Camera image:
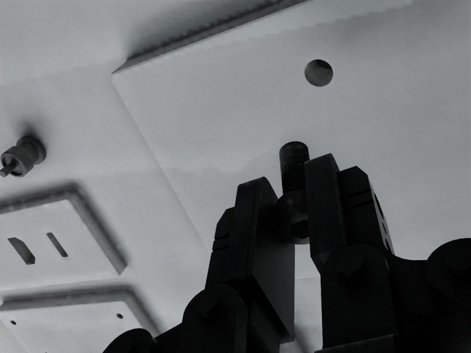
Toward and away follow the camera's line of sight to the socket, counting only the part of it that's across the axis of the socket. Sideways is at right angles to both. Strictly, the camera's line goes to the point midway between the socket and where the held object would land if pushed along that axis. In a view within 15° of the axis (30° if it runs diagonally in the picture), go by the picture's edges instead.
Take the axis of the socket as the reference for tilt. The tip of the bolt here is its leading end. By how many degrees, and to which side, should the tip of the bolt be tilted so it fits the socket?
23° to the right
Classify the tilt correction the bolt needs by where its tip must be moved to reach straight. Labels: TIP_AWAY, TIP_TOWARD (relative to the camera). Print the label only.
TIP_AWAY
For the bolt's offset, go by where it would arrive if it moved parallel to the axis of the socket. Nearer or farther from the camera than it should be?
farther
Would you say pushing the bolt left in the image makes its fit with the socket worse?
No
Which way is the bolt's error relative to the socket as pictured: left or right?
Right
